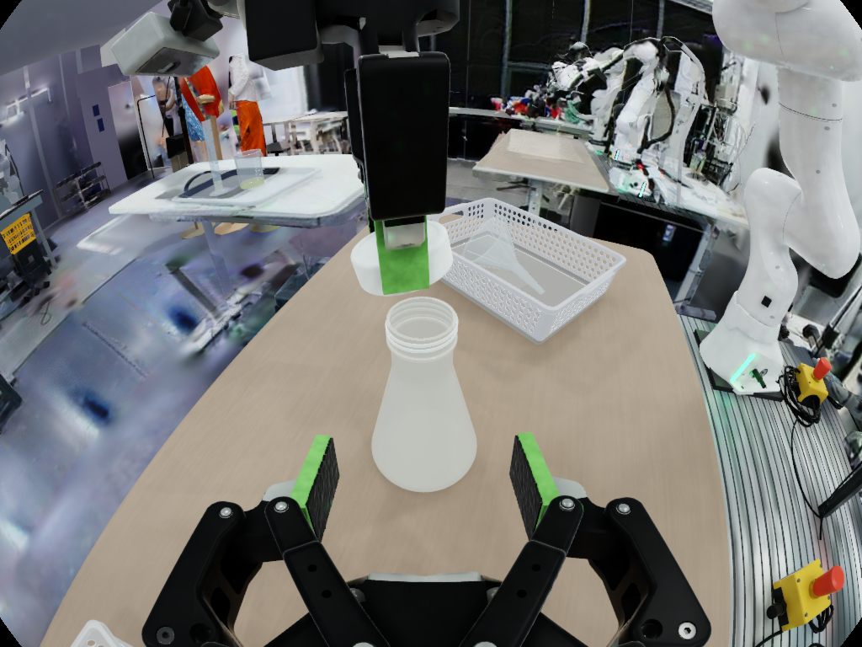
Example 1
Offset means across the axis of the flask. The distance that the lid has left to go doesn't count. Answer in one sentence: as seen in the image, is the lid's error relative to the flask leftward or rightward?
Its error is leftward.
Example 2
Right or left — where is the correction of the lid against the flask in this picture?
Right
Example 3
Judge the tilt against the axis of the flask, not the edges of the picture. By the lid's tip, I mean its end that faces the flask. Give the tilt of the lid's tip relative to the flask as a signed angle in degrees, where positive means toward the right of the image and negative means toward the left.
+12.5°
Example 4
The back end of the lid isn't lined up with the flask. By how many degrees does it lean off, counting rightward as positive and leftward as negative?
-12.5°
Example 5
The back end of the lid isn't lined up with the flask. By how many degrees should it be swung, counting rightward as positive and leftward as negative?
+12.5°
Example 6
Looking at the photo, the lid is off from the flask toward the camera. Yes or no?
Yes
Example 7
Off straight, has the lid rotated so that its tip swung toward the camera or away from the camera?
Toward the camera
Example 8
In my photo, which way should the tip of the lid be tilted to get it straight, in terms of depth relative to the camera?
Away from the camera
